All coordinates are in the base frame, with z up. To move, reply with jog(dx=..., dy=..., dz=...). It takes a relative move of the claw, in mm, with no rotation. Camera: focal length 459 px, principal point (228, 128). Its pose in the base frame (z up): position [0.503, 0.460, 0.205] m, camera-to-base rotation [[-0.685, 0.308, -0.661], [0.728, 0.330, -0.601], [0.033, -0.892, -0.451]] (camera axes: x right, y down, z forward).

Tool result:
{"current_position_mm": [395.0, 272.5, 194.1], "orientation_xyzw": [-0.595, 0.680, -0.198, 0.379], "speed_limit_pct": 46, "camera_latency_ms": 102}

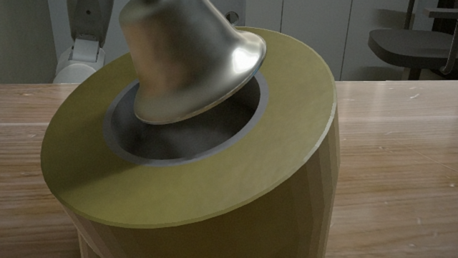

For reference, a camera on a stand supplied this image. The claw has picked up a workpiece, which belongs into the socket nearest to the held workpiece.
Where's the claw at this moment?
[395.0, 272.5, 194.1]
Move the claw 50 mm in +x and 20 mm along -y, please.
jog(dx=50.0, dy=-20.0, dz=0.0)
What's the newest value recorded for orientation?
[-0.595, 0.680, -0.198, 0.379]
